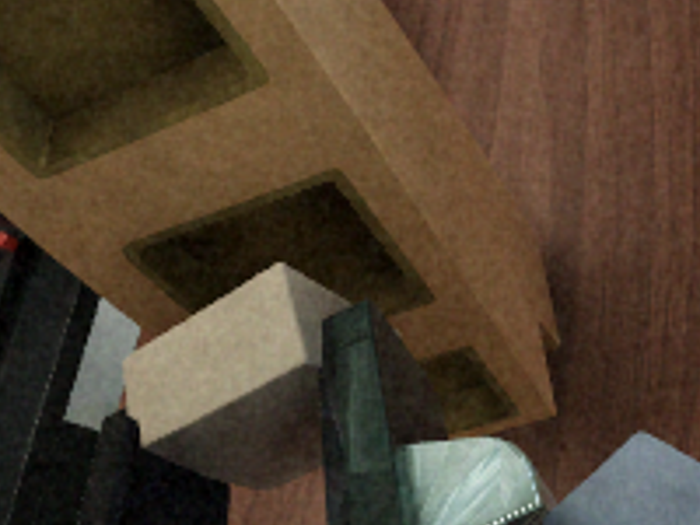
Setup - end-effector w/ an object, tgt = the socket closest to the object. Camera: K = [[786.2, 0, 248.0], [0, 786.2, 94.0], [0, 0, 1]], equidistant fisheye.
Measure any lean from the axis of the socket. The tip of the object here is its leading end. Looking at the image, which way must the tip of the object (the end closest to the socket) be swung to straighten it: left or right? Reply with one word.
right
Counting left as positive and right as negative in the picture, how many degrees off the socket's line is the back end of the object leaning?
-11°
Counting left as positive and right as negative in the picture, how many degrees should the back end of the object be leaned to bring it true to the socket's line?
11°
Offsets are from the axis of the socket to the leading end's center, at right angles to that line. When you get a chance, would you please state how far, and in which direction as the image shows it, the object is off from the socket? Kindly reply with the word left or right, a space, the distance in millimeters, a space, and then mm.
left 2.6 mm
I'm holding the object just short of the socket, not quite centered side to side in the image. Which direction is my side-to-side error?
Leftward.
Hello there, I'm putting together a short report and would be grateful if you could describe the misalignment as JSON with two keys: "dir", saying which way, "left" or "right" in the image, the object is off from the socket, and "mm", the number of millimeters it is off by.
{"dir": "left", "mm": 2.6}
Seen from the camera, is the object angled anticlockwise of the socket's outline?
Yes
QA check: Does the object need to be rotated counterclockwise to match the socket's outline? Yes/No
No
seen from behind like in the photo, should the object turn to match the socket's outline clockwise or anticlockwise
clockwise
